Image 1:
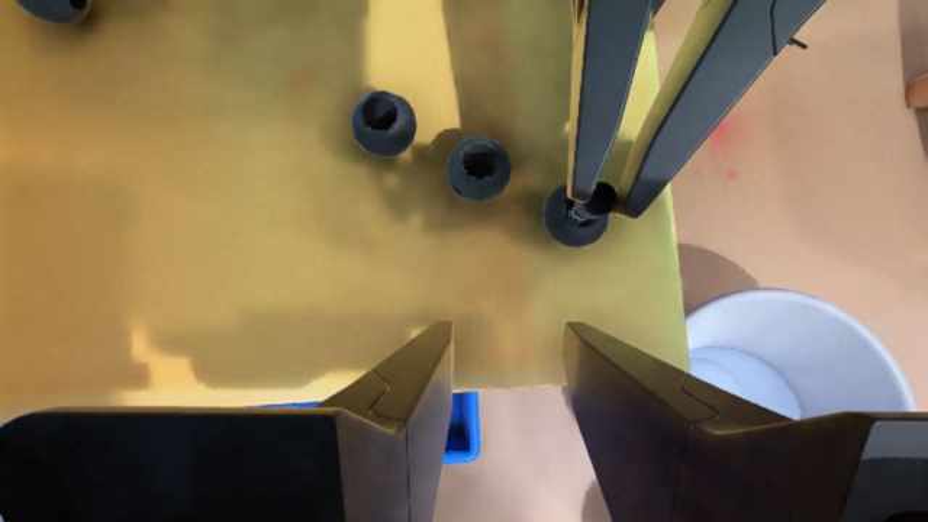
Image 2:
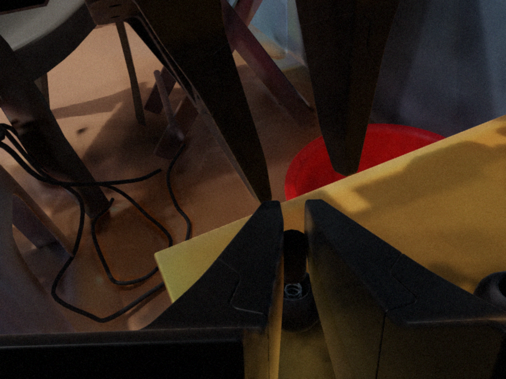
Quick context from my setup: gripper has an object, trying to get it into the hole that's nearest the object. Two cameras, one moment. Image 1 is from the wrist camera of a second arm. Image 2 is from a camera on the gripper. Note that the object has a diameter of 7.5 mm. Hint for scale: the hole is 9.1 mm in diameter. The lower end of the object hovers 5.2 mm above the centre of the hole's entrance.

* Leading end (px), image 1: (590, 203)
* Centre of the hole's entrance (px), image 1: (583, 209)
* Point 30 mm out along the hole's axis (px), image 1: (626, 176)
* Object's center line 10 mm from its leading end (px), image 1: (597, 199)
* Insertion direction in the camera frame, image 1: [-0.02, 0.10, 1.00]
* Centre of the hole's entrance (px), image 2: (292, 285)
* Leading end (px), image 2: (291, 274)
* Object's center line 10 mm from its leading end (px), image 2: (292, 245)
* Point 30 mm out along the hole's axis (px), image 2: (288, 208)
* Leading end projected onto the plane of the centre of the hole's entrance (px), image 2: (292, 286)
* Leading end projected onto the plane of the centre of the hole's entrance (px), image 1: (584, 207)
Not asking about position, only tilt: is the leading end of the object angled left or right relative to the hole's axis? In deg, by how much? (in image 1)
Right, 7 deg
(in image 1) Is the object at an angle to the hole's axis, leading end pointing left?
No
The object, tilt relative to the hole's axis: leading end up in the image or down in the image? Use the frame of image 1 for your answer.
Up
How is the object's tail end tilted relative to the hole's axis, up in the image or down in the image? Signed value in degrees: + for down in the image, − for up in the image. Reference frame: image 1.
8
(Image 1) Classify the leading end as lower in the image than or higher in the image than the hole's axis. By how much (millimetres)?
Higher, 0.3 mm
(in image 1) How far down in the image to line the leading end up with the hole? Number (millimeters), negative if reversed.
0.3
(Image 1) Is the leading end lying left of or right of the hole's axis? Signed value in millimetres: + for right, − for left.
0.3
